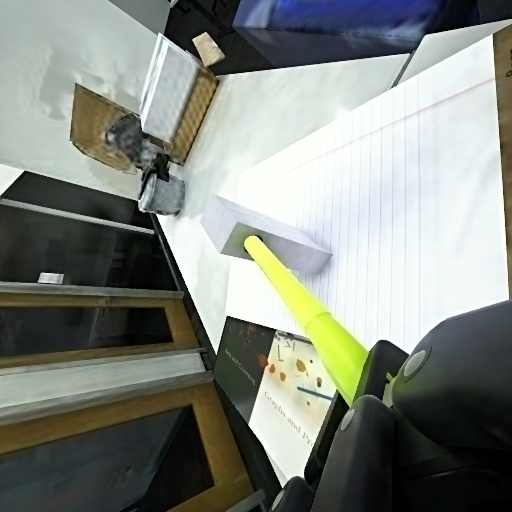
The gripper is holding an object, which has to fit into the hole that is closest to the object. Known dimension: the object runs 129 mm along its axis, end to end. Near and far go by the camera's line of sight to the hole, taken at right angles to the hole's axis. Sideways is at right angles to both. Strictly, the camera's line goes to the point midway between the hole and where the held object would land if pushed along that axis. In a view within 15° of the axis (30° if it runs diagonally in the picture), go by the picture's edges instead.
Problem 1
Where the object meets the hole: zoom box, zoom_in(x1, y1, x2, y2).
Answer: zoom_in(200, 200, 300, 300)
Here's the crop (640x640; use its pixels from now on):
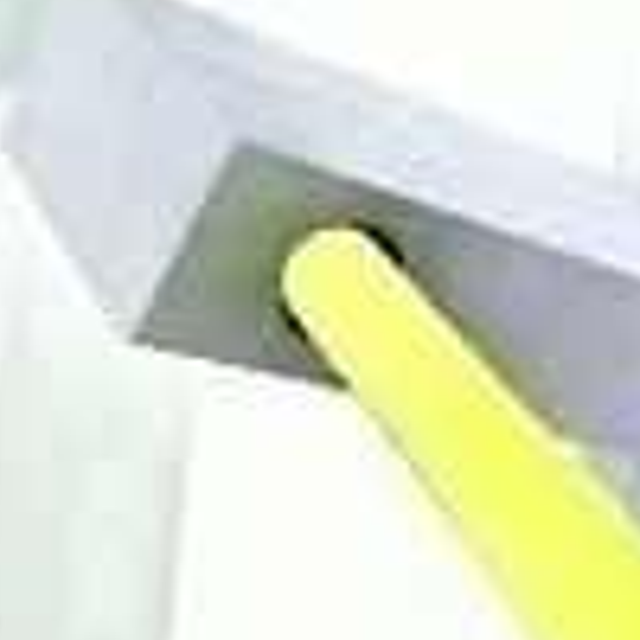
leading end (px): (326, 269)
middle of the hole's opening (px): (343, 285)
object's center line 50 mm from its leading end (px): (559, 556)
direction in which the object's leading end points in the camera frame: [-0.37, -0.48, 0.79]
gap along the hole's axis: 2.4 mm
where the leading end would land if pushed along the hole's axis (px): (316, 257)
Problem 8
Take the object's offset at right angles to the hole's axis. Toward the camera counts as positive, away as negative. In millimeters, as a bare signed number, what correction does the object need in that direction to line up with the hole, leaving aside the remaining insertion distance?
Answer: -5.7
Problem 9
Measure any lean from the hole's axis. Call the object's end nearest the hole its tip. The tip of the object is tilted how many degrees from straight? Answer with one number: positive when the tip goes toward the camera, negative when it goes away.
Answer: -8.4°
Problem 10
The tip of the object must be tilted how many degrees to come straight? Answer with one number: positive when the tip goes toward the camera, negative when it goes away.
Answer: +8.4°
